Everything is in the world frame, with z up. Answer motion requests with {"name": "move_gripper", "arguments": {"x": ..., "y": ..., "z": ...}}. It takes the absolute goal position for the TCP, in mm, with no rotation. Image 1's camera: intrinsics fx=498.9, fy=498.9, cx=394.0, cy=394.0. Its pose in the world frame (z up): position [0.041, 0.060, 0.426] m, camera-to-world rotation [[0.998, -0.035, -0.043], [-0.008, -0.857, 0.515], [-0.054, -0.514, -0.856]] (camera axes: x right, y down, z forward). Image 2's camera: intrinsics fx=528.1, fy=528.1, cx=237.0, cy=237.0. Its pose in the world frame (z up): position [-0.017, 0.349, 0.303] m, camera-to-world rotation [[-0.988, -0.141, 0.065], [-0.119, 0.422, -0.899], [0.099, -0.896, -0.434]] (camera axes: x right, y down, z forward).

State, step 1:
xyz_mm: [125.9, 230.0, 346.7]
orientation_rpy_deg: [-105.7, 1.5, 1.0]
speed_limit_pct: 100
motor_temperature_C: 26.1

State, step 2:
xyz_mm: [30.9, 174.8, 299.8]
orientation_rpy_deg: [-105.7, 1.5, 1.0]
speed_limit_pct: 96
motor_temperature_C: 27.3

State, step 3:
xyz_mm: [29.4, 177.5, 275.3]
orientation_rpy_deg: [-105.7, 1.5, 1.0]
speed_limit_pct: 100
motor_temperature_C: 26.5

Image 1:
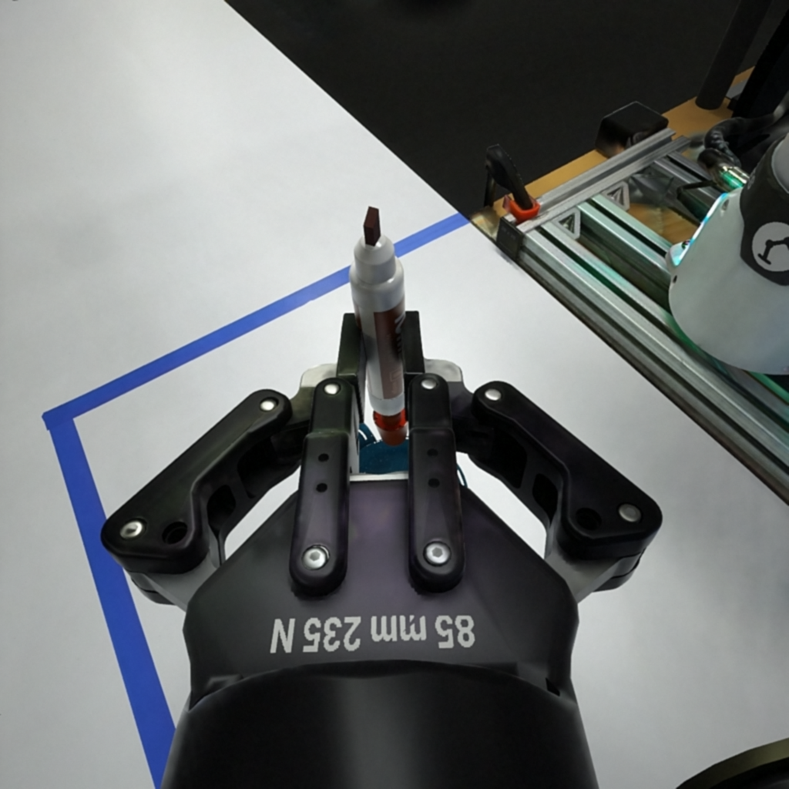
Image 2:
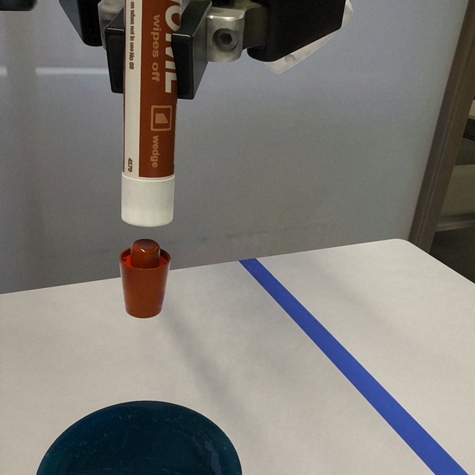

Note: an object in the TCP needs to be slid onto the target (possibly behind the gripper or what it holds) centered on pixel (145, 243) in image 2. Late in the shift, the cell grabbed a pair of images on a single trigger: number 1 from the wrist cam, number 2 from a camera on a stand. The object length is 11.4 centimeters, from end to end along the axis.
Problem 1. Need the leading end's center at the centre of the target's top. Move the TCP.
{"name": "move_gripper", "arguments": {"x": 29.8, "y": 177.6, "z": 265.1}}
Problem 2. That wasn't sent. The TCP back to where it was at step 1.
{"name": "move_gripper", "arguments": {"x": 125.9, "y": 230.0, "z": 346.7}}
